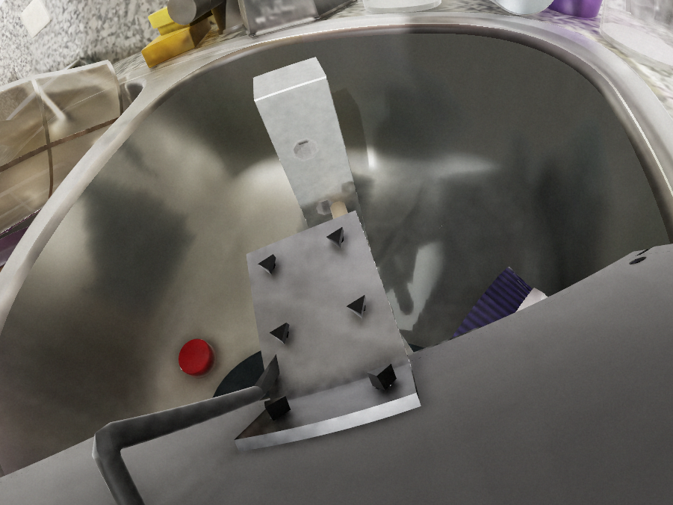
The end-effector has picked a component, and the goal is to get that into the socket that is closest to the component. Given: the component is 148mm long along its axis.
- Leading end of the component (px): (337, 207)
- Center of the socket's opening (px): (325, 207)
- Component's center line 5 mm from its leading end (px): (339, 212)
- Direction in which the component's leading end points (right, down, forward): [-0.20, -0.75, 0.63]
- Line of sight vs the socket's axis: 44.4°
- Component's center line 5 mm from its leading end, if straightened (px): (339, 212)
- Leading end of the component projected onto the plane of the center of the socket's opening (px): (337, 206)
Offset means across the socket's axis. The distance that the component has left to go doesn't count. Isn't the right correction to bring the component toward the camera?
Yes
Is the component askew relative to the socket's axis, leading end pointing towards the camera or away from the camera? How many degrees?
0.5° away
